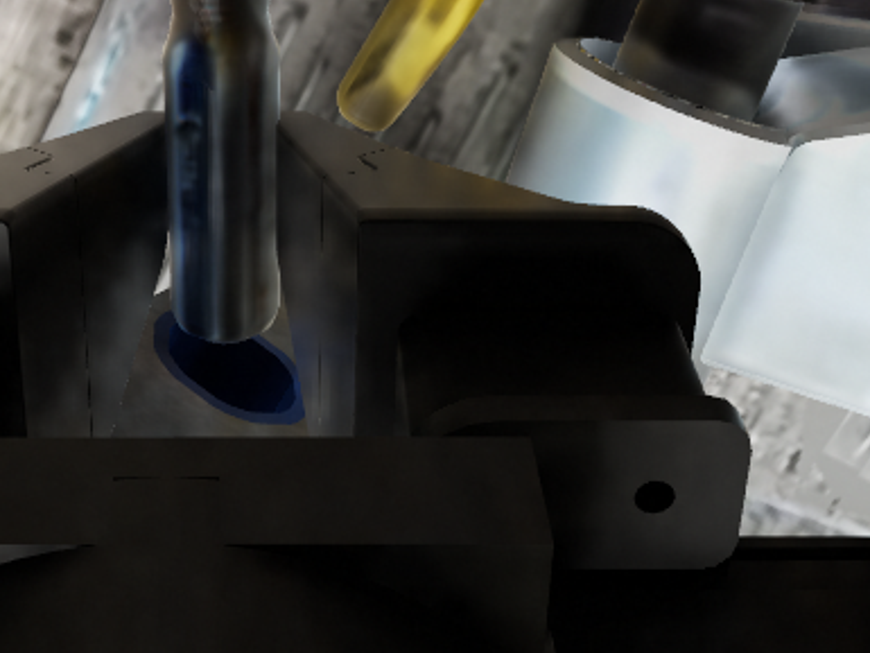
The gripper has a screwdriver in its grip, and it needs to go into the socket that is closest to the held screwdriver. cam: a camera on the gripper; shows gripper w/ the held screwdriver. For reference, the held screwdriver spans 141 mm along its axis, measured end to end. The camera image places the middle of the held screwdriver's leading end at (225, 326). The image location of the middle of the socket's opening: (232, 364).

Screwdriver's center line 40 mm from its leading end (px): (223, 50)
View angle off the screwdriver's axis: 57 degrees
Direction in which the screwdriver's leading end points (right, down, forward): [-0.02, 0.93, 0.38]
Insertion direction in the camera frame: [-0.46, 0.85, 0.25]
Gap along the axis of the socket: 5 mm
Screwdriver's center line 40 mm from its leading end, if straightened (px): (366, 74)
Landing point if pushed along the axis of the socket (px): (208, 355)
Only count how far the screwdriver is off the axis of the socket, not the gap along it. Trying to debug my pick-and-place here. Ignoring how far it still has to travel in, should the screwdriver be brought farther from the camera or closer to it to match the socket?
Farther
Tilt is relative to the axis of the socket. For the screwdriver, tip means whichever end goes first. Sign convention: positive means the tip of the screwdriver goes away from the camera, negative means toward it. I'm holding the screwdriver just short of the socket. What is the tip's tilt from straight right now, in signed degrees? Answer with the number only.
11
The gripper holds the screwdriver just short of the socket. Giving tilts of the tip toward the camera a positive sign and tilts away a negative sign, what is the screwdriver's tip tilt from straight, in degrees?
-11°
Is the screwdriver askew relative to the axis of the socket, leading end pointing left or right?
Right
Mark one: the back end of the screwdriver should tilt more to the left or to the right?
right
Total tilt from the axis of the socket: 27 degrees
